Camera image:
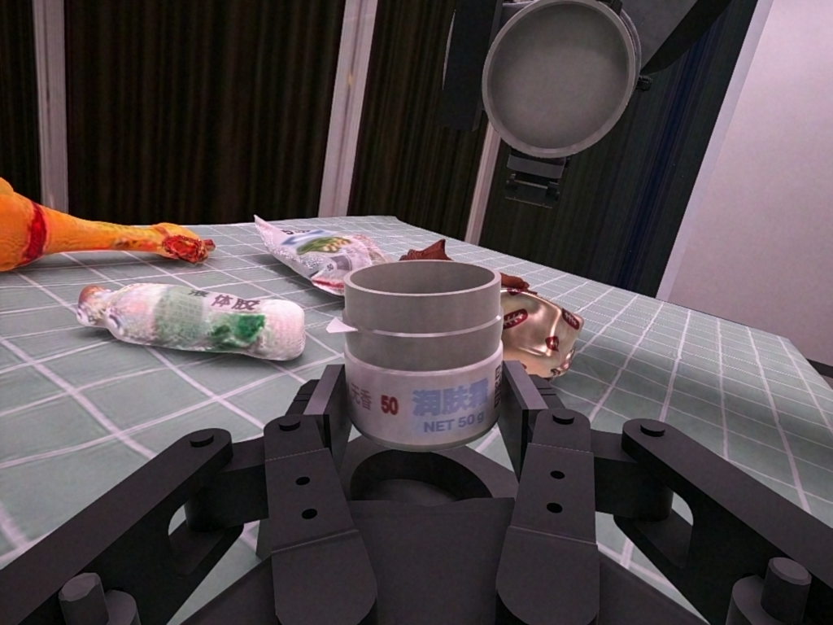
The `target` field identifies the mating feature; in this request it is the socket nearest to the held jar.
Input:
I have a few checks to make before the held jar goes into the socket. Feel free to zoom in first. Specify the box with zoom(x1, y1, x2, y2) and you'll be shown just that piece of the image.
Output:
zoom(180, 205, 600, 625)
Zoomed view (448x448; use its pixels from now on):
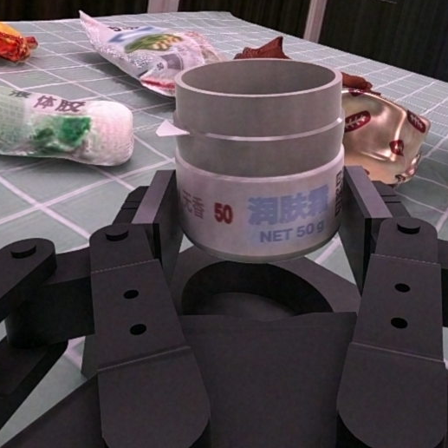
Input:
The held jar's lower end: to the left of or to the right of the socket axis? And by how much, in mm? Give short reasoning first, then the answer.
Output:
Leading end at (260, 222), socket at (260, 307)
Gap along the axis ≈ 29.6 mm
Pushed straight in, it lands at (241, 302)
Its miss has a component of 19.6 px to the left
Scale that way ≈ 3.13 px/mm
Offset = 19.6 / 3.13 = 6.3 mm
=> Left, 6.3 mm
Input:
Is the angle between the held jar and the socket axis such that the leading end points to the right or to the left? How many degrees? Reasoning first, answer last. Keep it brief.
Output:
Leading end at (260, 222)
30 mm back along its center line: (258, 129)
If it were straight, that would be at (282, 131)
The difference has a component of 23.0 px to the left
At about 3.5 px/mm, that's 23.0 / 3.5 = 6.6 mm
Its upper end leans asin(6.6 / 30) = 13° that way, so its leading end points to the right
=> Right, 13°
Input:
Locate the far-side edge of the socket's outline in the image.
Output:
(269, 263)
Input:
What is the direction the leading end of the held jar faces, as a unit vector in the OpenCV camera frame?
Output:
[0.02, 0.95, 0.30]
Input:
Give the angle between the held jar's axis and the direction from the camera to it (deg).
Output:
60°
